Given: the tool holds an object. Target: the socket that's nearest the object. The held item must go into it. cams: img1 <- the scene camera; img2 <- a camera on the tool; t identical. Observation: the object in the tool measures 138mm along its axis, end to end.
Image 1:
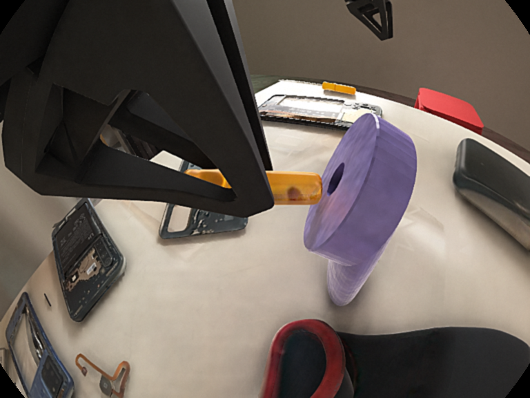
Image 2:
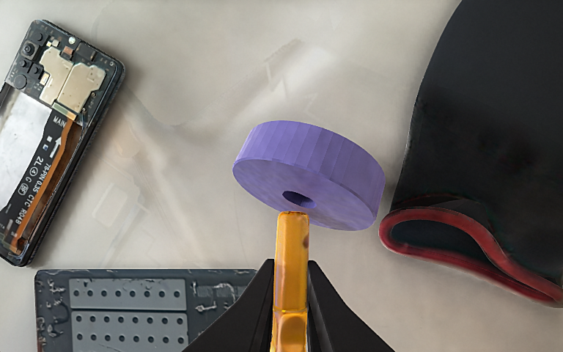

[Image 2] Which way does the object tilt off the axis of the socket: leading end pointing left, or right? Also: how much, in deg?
Left, 19 deg
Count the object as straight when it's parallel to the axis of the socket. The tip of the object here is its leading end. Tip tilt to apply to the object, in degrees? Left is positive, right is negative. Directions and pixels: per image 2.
-19°
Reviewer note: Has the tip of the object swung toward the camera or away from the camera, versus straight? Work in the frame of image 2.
The tip has swung 14° toward the camera.
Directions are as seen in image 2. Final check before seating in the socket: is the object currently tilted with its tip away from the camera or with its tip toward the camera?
It is tilted with its tip 14° toward the camera.
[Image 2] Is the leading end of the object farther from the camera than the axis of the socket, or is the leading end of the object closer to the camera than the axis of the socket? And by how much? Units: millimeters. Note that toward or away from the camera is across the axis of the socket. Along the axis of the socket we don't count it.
Farther, 8 mm
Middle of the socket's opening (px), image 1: [335, 179]
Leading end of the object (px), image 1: [320, 188]
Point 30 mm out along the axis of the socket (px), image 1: [260, 145]
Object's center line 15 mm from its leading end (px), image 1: [282, 188]
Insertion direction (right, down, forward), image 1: [0.91, 0.41, -0.01]
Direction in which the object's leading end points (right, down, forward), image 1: [1.00, 0.01, -0.01]
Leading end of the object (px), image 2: [293, 211]
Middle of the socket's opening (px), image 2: [299, 199]
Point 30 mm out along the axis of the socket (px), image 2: [267, 280]
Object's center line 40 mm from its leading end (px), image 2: [289, 319]
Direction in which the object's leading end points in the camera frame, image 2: [0.05, -0.99, 0.16]
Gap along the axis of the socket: 2 mm
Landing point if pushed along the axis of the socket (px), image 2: [295, 205]
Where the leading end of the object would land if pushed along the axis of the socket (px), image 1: [325, 191]
